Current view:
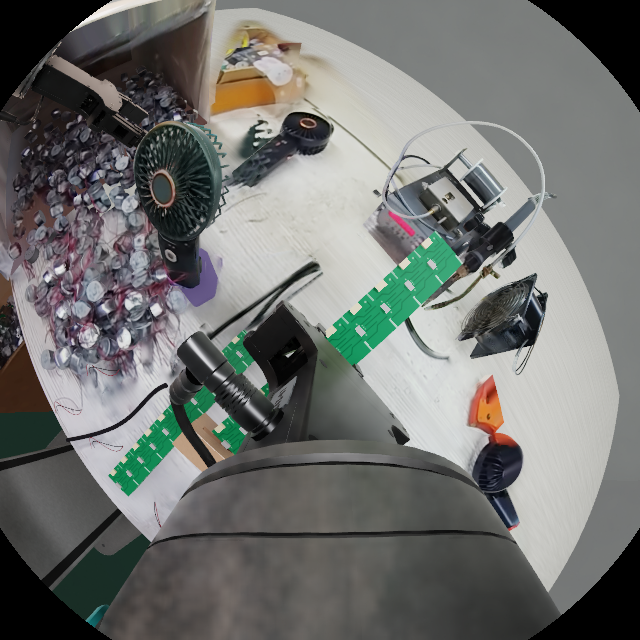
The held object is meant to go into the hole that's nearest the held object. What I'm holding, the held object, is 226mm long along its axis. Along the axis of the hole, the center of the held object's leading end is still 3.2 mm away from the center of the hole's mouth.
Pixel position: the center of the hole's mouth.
[218, 441]
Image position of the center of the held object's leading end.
[224, 445]
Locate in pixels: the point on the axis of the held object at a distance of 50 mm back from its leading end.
[266, 411]
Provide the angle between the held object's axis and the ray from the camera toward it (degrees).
52°
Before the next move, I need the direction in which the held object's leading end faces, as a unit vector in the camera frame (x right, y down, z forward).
[-0.74, 0.67, 0.08]
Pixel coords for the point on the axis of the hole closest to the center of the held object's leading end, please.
[221, 439]
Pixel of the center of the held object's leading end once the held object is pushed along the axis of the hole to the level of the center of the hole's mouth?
[222, 448]
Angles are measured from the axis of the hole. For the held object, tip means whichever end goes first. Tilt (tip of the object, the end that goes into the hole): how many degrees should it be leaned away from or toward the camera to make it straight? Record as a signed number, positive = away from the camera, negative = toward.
-12°
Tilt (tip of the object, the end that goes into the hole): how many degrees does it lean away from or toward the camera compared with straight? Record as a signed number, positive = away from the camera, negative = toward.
12°
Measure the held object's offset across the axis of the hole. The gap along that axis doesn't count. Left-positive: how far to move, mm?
5.5 mm
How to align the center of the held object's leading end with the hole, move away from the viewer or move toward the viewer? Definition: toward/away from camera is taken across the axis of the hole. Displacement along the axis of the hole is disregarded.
Away
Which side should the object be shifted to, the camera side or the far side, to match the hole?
The far side, 4.2 mm.
